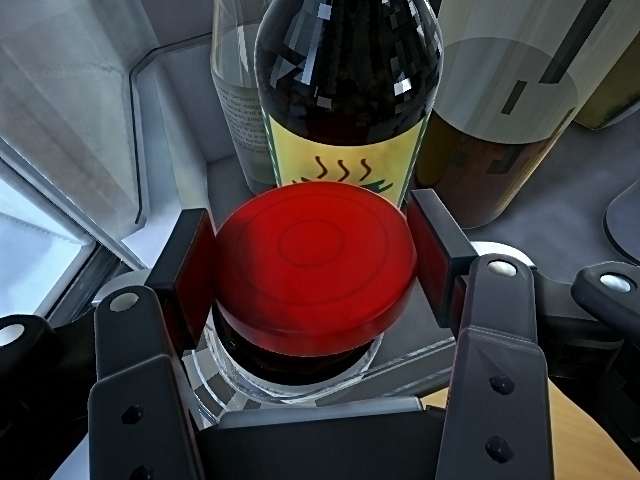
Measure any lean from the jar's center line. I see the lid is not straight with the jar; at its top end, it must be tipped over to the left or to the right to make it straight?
It must be tipped to the right.
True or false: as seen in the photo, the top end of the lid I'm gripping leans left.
True
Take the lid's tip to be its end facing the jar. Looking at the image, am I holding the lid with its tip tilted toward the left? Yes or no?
No
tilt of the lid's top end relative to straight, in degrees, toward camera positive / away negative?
-18°
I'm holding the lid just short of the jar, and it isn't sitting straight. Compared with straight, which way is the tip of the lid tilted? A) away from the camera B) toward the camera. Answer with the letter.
B
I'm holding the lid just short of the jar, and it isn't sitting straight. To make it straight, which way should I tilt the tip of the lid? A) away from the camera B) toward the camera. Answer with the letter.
A
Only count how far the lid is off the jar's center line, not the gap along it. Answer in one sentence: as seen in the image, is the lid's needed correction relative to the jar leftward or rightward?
Its needed correction is leftward.
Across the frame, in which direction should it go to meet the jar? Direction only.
left
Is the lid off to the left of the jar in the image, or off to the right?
It's off to the right.
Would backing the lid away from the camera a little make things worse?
Yes
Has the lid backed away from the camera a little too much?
Yes
